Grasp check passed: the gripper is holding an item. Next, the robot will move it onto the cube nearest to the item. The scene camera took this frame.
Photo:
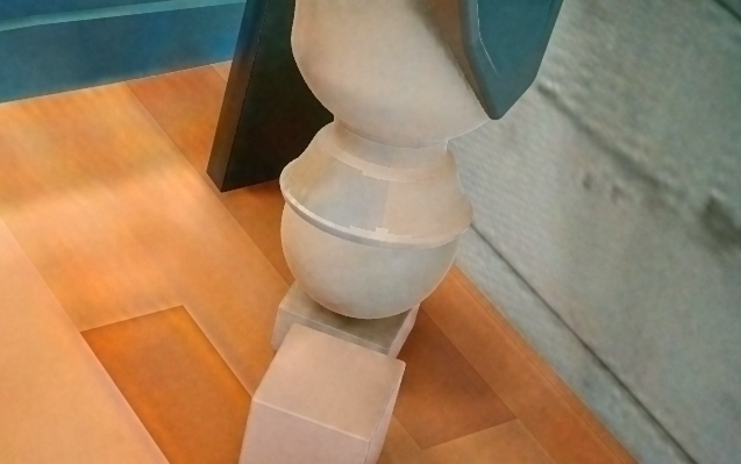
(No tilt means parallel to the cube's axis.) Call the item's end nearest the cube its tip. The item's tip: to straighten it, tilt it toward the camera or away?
Away, by 11°.

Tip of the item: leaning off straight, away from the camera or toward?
Toward

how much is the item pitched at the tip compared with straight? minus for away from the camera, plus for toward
+11°

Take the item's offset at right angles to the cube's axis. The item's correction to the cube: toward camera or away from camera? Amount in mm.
Toward camera, 1.9 mm.
